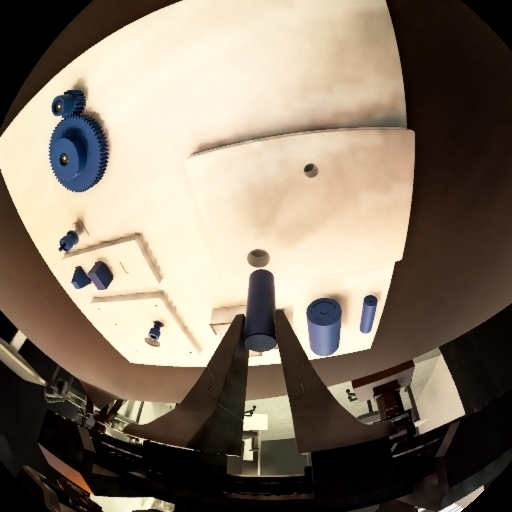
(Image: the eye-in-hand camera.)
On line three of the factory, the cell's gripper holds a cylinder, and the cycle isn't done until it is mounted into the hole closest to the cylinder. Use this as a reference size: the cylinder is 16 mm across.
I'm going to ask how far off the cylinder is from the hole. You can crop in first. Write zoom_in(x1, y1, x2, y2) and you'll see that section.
zoom_in(190, 200, 350, 360)
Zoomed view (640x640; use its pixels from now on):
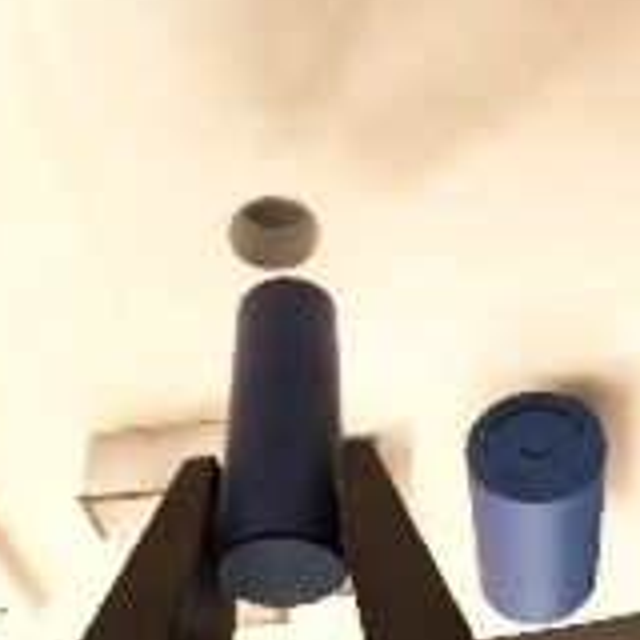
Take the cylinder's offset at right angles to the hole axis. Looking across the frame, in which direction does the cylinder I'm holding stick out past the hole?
To the right.
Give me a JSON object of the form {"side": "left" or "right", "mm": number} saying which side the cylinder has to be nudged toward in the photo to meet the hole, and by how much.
{"side": "left", "mm": 2}
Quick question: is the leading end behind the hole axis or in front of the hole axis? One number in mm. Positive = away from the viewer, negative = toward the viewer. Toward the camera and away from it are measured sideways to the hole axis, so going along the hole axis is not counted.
-4
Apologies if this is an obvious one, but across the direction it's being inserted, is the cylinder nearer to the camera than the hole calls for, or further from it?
nearer
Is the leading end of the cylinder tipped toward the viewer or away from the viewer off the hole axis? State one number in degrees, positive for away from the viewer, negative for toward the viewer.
+2
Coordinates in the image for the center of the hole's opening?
[274, 234]
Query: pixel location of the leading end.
[287, 315]
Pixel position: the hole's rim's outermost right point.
[320, 235]
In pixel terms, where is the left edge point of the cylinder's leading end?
[236, 313]
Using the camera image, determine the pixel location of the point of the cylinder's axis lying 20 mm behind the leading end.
[285, 404]
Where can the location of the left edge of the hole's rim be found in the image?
[227, 234]
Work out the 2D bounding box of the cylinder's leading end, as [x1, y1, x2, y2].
[236, 274, 337, 352]
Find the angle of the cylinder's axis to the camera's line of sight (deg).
39 degrees
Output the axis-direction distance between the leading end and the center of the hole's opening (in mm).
26 mm
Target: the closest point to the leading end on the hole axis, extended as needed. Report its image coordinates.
[271, 331]
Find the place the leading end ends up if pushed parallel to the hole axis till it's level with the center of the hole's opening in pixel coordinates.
[287, 219]
